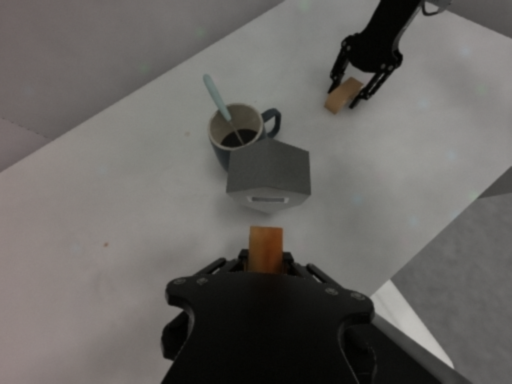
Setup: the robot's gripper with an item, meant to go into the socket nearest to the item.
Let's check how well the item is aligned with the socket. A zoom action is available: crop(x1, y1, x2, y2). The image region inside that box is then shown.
crop(200, 170, 310, 280)
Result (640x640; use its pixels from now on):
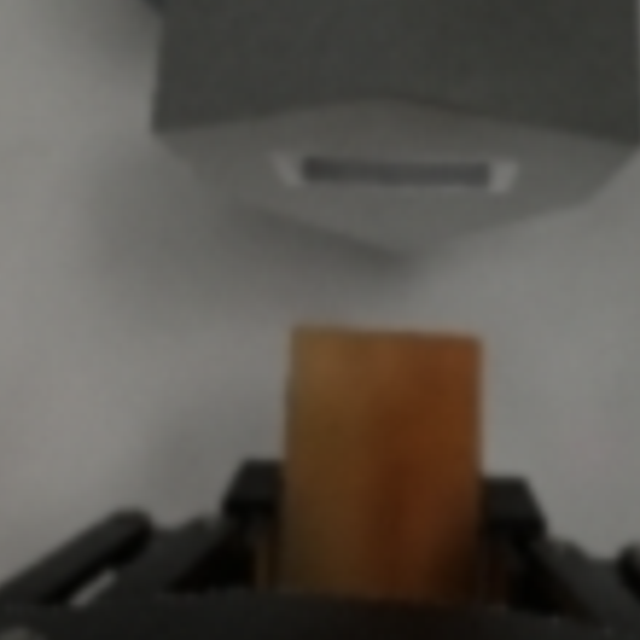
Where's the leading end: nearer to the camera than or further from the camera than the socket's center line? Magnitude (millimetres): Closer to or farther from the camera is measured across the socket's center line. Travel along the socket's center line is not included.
Unclear from this view: probably between 9.0 mm nearer and 10.0 mm further. A closer look or another angle would help.
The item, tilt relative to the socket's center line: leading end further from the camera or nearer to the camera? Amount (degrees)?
0 deg
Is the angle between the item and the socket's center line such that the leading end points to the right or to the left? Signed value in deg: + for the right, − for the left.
0
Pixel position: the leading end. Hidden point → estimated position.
(386, 332)
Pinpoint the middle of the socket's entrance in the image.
(393, 173)
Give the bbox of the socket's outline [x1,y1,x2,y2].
[287, 156, 500, 189]
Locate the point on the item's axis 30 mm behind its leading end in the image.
(379, 536)
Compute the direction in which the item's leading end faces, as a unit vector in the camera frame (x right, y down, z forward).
[0.05, -0.96, 0.27]
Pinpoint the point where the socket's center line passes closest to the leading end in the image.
(388, 334)
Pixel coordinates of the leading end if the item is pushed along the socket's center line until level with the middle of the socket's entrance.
(392, 165)
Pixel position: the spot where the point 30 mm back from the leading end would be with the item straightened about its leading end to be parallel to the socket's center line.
(379, 536)
